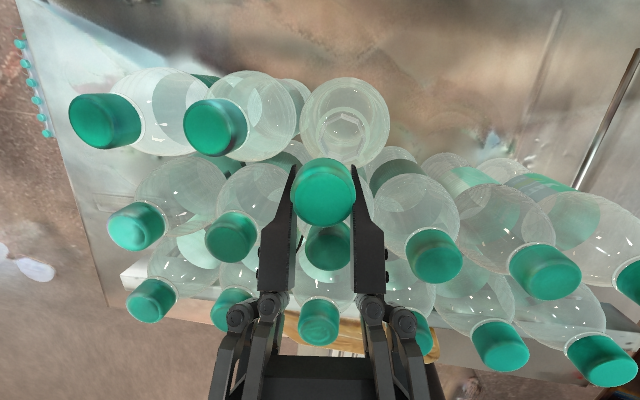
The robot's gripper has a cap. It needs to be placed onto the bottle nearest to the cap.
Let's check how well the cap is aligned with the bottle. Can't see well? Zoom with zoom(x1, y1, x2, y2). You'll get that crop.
zoom(230, 100, 410, 280)
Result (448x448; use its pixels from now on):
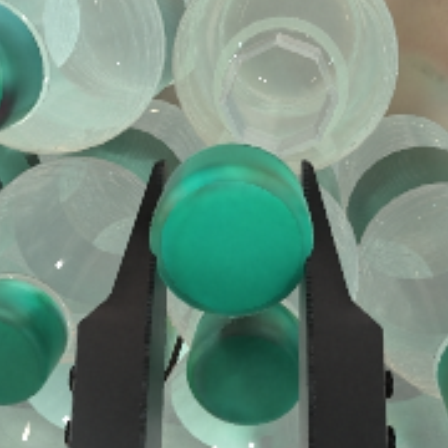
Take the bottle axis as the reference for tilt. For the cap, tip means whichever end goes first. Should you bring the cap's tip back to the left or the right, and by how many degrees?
The right, 3°
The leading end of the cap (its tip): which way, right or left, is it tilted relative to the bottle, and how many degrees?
Left, 3°
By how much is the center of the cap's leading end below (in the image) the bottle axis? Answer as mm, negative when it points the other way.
+21.5
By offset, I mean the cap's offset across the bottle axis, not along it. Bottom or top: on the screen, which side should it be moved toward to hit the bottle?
top
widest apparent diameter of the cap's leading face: 148 px
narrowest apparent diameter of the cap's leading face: 139 px
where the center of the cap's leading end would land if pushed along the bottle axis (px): [238, 196]
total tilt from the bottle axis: 3°
